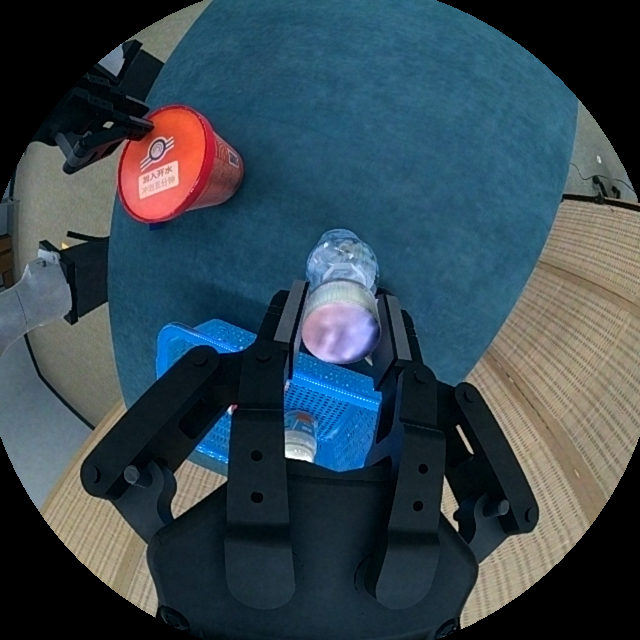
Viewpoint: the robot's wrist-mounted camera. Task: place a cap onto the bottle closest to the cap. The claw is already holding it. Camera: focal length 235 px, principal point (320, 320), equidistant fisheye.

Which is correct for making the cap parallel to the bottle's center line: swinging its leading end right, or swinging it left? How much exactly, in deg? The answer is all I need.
Left, 2°
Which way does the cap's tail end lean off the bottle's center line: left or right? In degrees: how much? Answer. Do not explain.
Left, 2°
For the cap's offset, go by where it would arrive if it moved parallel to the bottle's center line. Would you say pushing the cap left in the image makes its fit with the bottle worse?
Yes
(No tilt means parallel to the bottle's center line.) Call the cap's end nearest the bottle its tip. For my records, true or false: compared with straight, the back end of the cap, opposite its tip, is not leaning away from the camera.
False
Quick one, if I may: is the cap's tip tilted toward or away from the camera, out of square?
Toward
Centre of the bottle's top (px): (344, 289)
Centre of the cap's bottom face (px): (341, 309)
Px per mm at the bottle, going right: 1.7
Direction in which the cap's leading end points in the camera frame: [0.07, -0.57, 0.82]
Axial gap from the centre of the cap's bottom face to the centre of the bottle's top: 30.8 mm
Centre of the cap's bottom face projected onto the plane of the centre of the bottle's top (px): (340, 288)
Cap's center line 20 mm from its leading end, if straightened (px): (342, 329)
